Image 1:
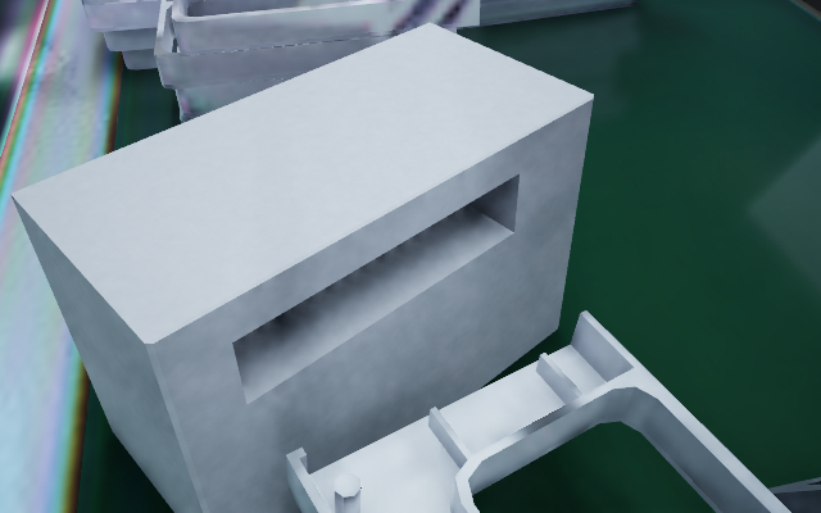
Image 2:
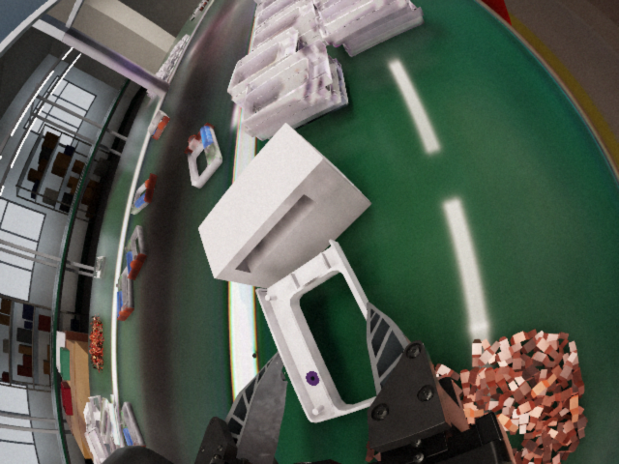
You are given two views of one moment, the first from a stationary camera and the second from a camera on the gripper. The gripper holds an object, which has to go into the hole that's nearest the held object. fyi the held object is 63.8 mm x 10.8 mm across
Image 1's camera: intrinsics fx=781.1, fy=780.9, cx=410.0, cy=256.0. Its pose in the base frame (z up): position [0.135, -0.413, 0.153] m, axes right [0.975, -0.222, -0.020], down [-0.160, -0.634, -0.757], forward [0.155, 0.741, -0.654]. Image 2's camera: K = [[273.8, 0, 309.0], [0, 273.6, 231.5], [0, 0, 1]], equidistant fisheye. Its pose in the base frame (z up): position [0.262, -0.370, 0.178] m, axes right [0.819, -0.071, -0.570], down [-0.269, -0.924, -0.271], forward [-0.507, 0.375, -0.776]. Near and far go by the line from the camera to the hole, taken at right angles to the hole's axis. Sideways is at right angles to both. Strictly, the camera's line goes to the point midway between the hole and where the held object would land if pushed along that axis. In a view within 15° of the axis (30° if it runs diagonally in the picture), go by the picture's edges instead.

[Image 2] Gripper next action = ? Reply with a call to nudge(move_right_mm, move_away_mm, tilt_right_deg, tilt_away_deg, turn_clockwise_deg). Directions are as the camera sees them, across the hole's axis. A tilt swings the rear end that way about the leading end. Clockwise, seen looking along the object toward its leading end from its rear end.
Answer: nudge(-1.2, -13.2, 7, -9, -1)
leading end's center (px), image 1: [447, 393]
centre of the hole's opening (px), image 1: [394, 279]
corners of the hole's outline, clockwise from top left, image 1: [232, 342], [519, 173], [514, 232], [247, 404]
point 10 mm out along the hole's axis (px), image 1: [431, 306]
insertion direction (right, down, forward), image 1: [-0.67, -0.47, 0.57]
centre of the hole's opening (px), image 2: [274, 237]
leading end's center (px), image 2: [294, 267]
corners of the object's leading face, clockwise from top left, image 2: [255, 290], [330, 239], [338, 242], [265, 290]
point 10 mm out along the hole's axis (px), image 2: [281, 248]
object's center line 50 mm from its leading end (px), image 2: [326, 339]
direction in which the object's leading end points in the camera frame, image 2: [-0.39, -0.81, 0.45]
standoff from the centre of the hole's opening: 19.2 mm
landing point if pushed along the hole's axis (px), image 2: [282, 246]
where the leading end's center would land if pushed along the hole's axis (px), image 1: [378, 337]

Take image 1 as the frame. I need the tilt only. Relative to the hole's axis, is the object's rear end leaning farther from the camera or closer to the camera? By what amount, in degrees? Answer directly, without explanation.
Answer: closer, 1°
